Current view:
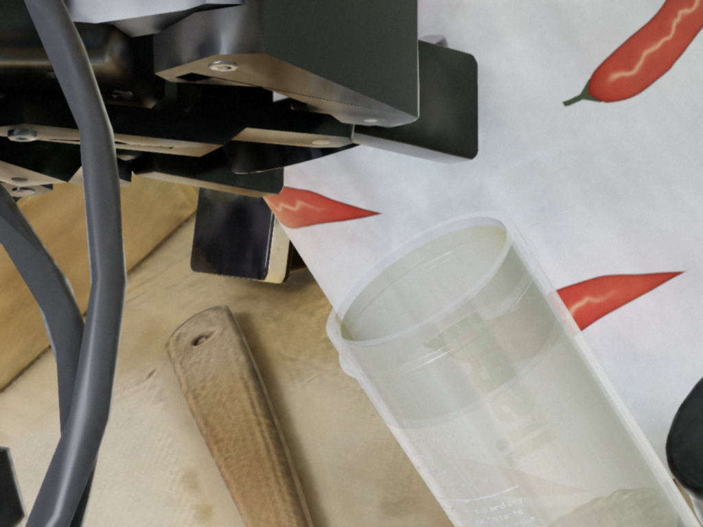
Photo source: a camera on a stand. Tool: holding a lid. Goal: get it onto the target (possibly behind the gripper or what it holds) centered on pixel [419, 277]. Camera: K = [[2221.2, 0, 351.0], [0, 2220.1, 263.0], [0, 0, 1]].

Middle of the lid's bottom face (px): (347, 132)
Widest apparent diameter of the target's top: 217 px
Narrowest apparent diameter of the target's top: 82 px
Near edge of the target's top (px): (442, 314)
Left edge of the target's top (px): (327, 336)
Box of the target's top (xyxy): [327, 210, 515, 347]
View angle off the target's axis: 68.0 degrees
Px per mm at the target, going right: 4.7
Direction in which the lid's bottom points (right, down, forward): [0.31, 0.93, 0.18]
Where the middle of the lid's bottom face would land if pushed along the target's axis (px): (432, 265)
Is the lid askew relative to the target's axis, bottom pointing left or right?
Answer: Left
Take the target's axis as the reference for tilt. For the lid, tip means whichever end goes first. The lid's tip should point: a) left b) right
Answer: b
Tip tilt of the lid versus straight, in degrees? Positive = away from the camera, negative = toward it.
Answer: -10.3°
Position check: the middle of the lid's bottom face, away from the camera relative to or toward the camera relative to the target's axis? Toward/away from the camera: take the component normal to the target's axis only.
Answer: Away
